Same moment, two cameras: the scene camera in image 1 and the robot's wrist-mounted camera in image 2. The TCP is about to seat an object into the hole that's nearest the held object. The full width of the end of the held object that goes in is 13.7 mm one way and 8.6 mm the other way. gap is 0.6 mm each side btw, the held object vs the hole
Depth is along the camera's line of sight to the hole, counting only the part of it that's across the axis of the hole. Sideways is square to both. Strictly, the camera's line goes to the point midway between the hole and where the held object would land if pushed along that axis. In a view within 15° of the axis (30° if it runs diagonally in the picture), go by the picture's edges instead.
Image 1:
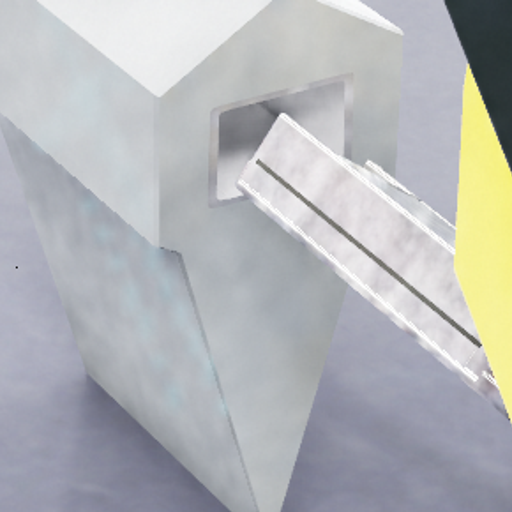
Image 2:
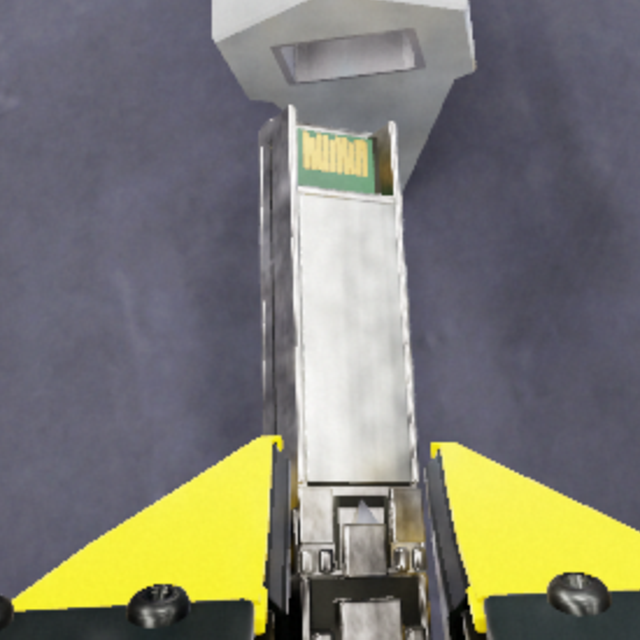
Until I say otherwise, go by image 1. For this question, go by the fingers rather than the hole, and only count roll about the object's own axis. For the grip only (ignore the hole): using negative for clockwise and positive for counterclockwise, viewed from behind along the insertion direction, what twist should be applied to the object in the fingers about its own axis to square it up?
27°
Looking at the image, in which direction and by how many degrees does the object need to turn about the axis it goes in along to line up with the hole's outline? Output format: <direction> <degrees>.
counterclockwise 37
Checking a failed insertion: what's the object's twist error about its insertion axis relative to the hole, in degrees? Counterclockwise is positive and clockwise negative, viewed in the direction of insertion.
-37°
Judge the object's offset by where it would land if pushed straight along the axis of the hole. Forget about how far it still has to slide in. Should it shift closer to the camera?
No
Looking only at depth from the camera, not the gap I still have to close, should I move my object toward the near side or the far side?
Toward the far side.
